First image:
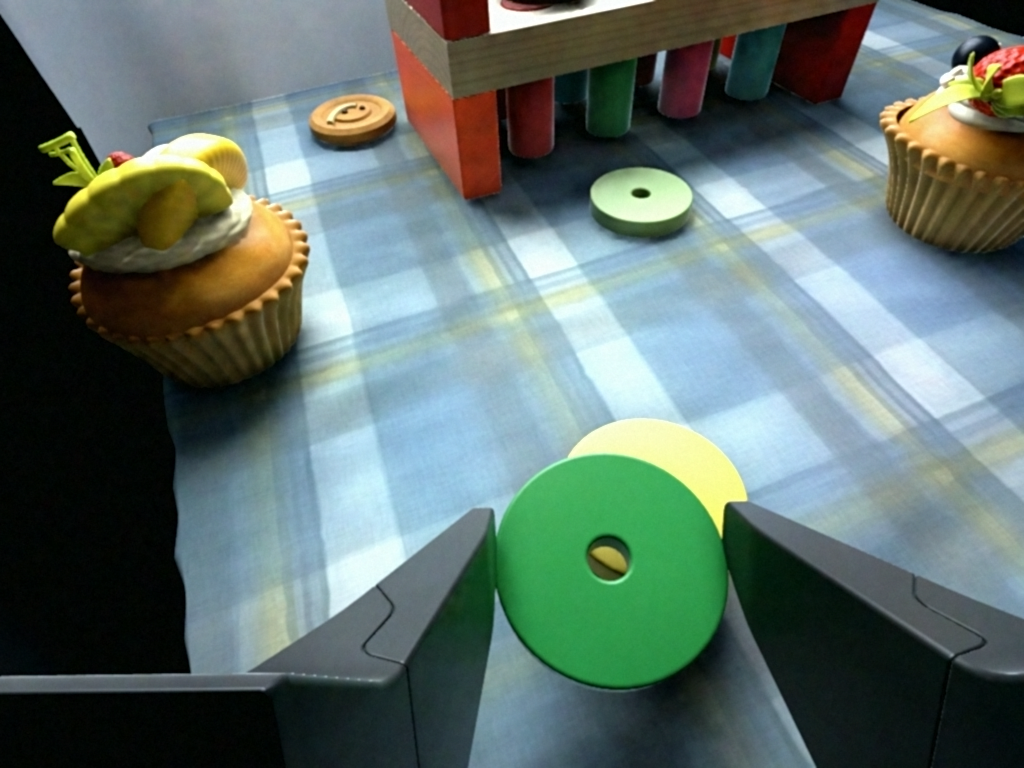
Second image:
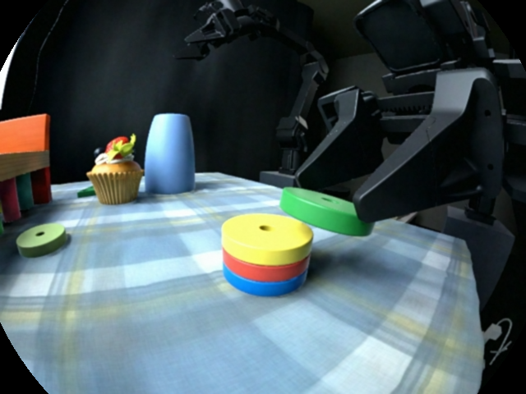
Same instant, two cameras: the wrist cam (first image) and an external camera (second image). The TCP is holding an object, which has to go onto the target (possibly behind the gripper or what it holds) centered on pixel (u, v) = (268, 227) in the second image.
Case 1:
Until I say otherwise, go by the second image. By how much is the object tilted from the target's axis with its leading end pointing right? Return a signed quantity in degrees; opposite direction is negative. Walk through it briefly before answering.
Leading end at [325, 217]
10 mm back along its center line: [332, 195]
If it were straight, that would be at [329, 195]
The difference has a component of 3.6 px right
At about 2.26 px/mm, that's 3.6 / 2.26 = 1.6 mm
Its tail end leans asin(1.6 / 10) = 9° that way, so its leading end points left
So: -9
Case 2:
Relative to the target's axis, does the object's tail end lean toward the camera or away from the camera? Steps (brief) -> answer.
Leading end at [325, 217]
10 mm back along its center line: [332, 195]
If it were straight, that would be at [329, 195]
The difference has a component of 0.4 px away from the camera
At about 0.55 px/mm, that's 0.4 / 0.55 = 0.7 mm
Its tail end leans asin(0.7 / 10) = 4° that way, so its leading end points toward the camera
So: Away
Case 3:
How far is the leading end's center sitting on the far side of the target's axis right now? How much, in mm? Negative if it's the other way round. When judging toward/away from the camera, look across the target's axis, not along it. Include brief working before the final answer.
The second image: leading end at [325, 217], target at [268, 227]
The first image: leading end at [605, 568], target at [652, 492]
Let g be the gap along the axis, d the offset away from the second image's camera, and s the offset to the right in the second image
s ≈ 25.6 mm
In the second image it looks 6.1 mm out along the axis: 0.93 g + 0.36 d - 0.05 s = 6.1
In the first image it looks -4.7 mm across the axis (right is positive): 0.99 d - 0.1 s = -4.7
Solving: g = 8.8 mm, d = -2.2 mm
So: -2.2
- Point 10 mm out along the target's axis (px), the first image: [658, 468]
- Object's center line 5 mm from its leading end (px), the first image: [607, 561]
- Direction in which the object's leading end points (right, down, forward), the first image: [0.06, 0.51, 0.86]
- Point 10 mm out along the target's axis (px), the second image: [269, 207]
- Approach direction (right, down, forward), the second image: [-0.07, 0.97, 0.22]
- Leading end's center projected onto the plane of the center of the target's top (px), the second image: [322, 235]
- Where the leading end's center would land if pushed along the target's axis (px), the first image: [602, 585]
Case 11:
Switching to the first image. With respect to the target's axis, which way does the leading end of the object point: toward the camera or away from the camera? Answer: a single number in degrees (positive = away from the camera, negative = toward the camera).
10
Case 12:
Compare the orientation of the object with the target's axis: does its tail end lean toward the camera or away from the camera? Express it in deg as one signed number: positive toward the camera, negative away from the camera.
10
